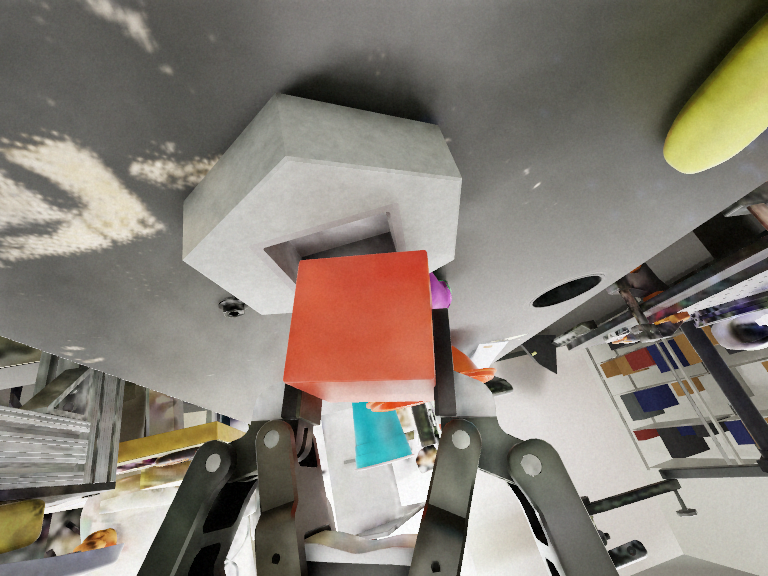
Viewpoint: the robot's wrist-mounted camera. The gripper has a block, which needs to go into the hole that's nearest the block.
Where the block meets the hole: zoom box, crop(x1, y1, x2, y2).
crop(220, 170, 510, 460)
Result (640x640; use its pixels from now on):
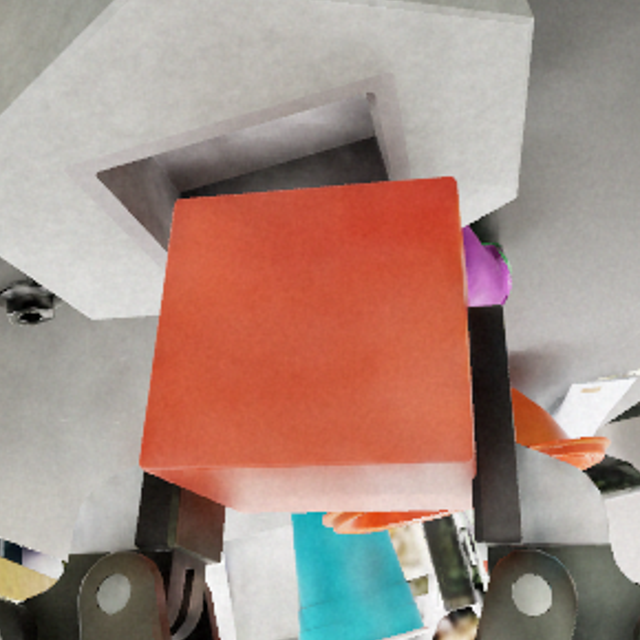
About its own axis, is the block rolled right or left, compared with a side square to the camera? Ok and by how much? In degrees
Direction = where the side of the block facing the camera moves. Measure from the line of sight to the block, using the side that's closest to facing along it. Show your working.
Across its leading end, its midline runs from [219, 258] to [463, 240]
Square to the camera, that would run from [213, 246] to [462, 252]
So it's rolled about 12° left
Answer: left, 12°
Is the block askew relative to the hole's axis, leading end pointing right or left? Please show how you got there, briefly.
Leading end at [338, 249]
30 mm back along its center line: [334, 406]
If it were straight, that would be at [377, 402]
The difference has a component of 42.6 px left
At about 5.87 px/mm, that's 42.6 / 5.87 = 7.3 mm
Its tail end leans asin(7.3 / 30) = 14° that way, so its leading end points right
Answer: right
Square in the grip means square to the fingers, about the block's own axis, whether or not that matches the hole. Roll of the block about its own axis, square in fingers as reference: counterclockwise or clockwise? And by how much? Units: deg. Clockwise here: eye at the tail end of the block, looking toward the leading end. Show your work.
Across its leading end, its midline runs from [219, 258] to [463, 240]
Square in the fingers, that would run from [219, 258] to [463, 240]
So it's rolled about 0°
Answer: 0°
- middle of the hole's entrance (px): [269, 200]
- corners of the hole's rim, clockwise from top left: [92, 173], [374, 90], [401, 221], [193, 280]
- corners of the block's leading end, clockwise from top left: [172, 196], [456, 172], [468, 291], [254, 304]
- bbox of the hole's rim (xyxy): [92, 90, 401, 280]
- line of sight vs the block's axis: 63°
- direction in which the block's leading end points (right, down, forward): [0.01, -0.90, 0.44]
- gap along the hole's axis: 13.8 mm
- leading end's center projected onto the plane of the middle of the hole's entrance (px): [322, 188]
